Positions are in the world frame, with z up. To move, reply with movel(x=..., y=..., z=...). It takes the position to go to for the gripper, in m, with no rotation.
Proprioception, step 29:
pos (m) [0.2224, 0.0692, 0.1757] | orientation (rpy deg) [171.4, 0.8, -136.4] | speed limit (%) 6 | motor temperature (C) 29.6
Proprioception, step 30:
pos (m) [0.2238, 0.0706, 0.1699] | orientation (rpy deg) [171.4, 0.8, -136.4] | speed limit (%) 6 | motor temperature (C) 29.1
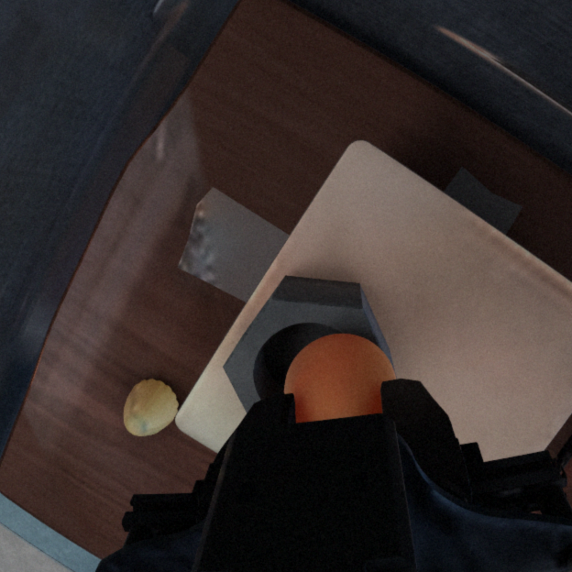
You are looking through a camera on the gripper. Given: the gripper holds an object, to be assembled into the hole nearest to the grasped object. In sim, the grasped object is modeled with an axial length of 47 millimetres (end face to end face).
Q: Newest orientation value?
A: [171.4, 0.8, -136.4]
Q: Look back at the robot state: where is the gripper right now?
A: [0.2238, 0.0706, 0.1699]
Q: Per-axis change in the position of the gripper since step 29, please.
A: [0.0014, 0.0014, -0.0058]
